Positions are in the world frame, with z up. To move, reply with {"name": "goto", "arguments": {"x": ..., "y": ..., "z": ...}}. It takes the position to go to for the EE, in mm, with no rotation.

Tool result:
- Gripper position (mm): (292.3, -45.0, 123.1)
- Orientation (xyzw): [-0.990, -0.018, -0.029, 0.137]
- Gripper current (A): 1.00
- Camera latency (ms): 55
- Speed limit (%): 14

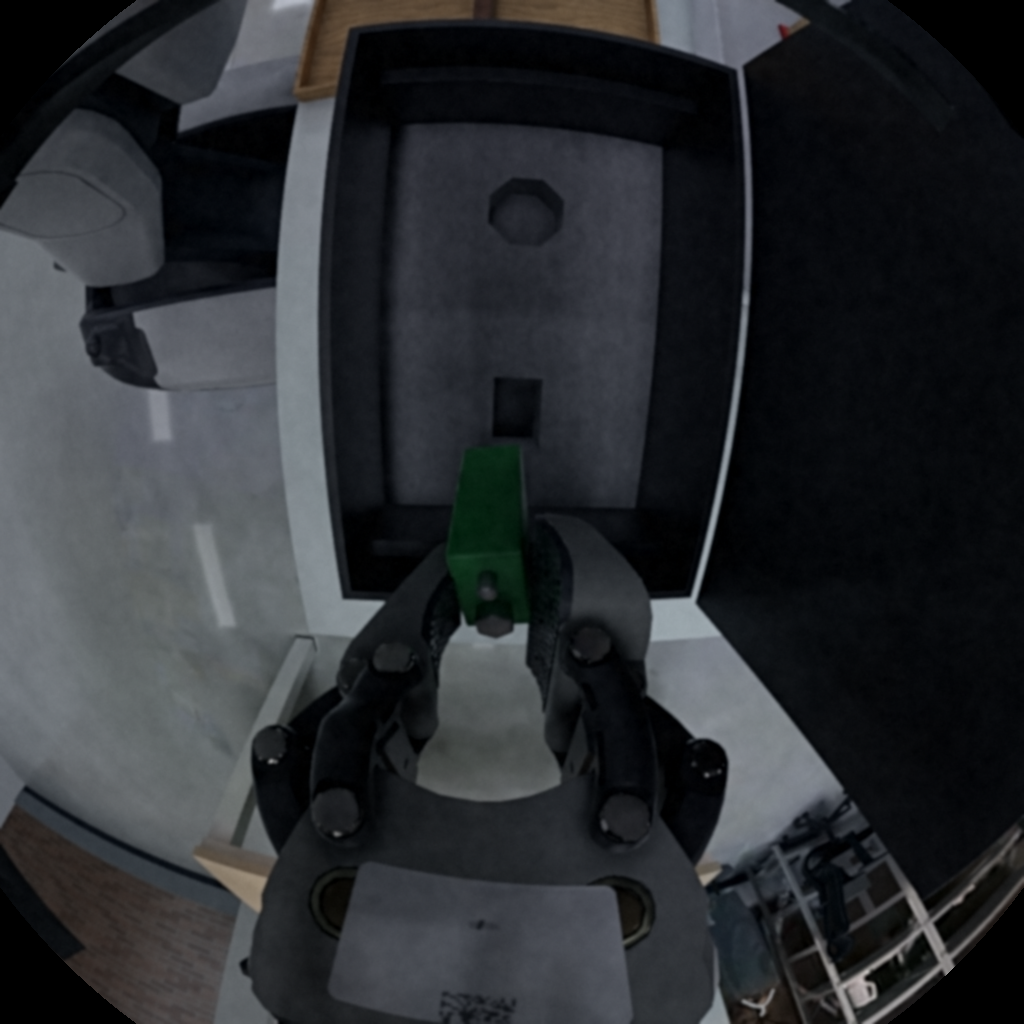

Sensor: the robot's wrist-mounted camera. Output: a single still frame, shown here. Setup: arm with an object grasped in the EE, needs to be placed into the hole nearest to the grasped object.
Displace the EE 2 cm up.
{"name": "goto", "arguments": {"x": 292.3, "y": -45.0, "z": 143.1}}
